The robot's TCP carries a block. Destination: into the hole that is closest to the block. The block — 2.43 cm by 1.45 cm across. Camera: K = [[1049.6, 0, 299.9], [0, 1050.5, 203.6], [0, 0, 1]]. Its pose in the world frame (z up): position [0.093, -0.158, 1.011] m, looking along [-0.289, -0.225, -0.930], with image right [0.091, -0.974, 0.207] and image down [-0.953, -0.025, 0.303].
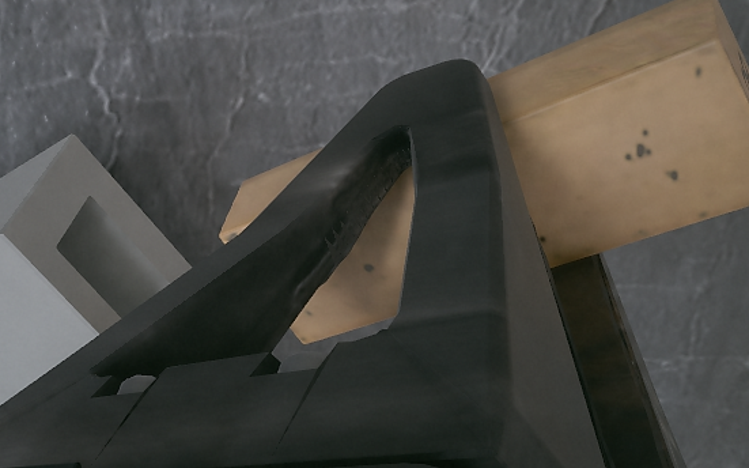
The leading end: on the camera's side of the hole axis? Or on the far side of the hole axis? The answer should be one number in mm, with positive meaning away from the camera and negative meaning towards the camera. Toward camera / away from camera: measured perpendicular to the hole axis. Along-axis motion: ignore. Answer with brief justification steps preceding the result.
Leading end at (272, 263), hole at (122, 273)
Gap along the axis ≈ 25.3 mm
Pushed straight in, it lands at (157, 317)
Its miss has a component of 12.9 px away from the camera
Scale that way ≈ 3.72 px/mm
Offset = 12.9 / 3.72 = 3.5 mm
=> 3.5

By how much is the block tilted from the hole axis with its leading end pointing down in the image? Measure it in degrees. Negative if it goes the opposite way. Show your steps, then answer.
Leading end at (272, 263)
50 mm back along its center line: (564, 156)
If it were straight, that would be at (553, 129)
The difference has a component of 28.4 px down in the image
At about 7.32 px/mm, that's 28.4 / 7.32 = 3.9 mm
Its rear end leans asin(3.9 / 50) = 4° that way, so its leading end points up in the image
=> -4

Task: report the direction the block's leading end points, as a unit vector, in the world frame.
[-0.52, 0.67, -0.53]

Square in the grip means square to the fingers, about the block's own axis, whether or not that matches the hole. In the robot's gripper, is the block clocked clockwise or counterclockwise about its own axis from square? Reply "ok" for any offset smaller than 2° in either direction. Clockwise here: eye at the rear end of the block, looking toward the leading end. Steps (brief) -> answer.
Across its leading end, its midline runs from (228, 207) to (312, 315)
Square in the fingers, that would run from (226, 214) to (314, 308)
So it's rolled about 8° clockwise
=> Clockwise

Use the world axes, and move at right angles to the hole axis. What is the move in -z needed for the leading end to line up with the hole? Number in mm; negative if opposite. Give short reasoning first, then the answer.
Move down in the image ≈ -9.3 mm, along [-0.81, -0.45, 0.37]
Move away from the camera ≈ -3.5 mm, along [-0.02, -0.61, -0.79]
z: -9.3 × 0.37 + -3.5 × -0.79 = -0.7 mm
=> 0.7

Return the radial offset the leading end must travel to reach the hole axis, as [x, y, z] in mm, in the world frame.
[7.7, 6.3, -0.7]

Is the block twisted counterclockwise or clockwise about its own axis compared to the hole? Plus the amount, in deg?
1° counterclockwise

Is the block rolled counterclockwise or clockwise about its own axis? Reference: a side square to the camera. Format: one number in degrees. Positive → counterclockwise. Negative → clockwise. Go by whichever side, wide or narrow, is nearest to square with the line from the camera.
31

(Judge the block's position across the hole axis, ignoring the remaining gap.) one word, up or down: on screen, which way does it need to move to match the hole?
up
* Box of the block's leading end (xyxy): [215, 180, 322, 346]
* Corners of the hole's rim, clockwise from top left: (89, 194), (181, 296), (154, 354), (54, 248)
